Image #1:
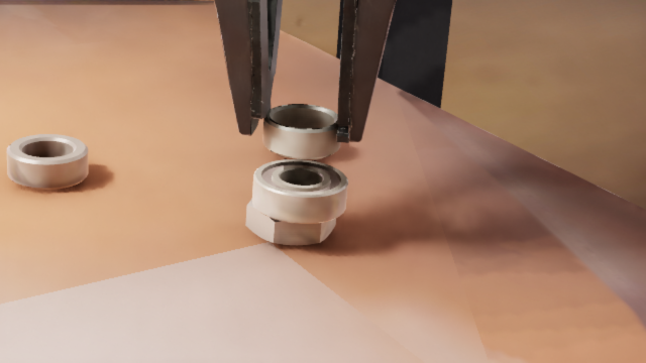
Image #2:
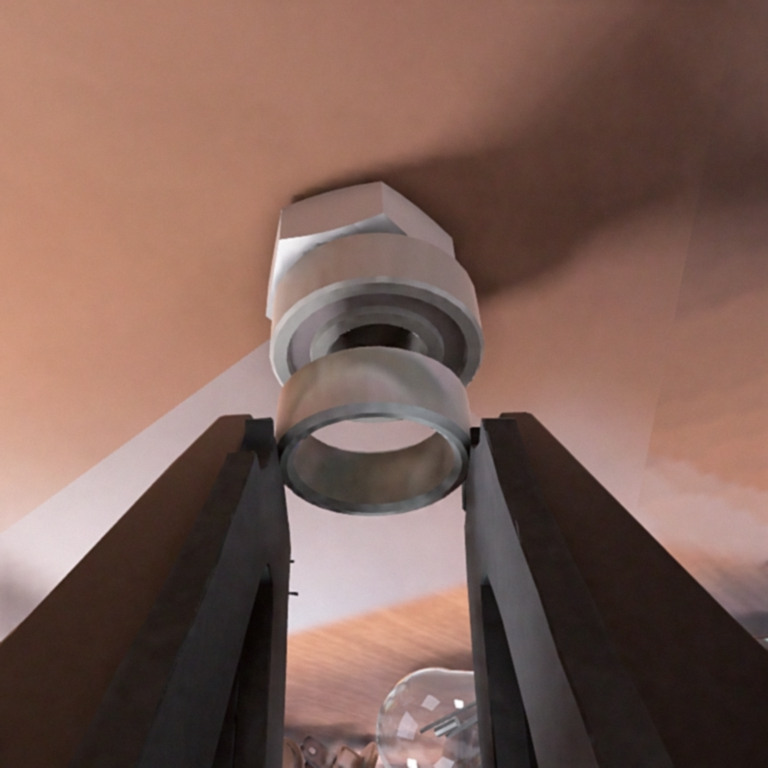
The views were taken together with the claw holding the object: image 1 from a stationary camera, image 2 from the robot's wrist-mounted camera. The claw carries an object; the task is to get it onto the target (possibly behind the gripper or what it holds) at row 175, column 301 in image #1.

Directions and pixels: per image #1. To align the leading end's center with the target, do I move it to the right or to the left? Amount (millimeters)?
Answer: Right, 0.4 mm
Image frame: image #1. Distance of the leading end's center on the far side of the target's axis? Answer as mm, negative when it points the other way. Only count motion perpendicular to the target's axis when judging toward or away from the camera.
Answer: 1.4
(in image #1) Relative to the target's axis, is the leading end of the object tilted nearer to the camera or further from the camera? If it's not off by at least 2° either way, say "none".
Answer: none
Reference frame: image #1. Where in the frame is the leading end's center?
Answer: x=301, y=145
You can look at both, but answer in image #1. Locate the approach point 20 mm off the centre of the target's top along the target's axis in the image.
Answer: x=306, y=91
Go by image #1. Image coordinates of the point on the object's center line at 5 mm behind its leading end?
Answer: x=302, y=124
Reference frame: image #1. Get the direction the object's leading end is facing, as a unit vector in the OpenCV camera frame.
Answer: [-0.07, 0.91, 0.40]
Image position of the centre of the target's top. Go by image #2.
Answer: x=377, y=361
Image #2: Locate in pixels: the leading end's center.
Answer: x=373, y=405
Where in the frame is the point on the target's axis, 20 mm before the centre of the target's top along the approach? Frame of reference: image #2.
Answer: x=381, y=539
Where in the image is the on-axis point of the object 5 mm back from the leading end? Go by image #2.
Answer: x=374, y=450
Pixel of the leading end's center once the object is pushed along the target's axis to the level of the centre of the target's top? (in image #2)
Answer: x=372, y=351
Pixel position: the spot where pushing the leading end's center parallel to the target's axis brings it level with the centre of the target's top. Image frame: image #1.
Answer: x=299, y=173
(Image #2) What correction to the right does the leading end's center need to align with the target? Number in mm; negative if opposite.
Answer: 0.5
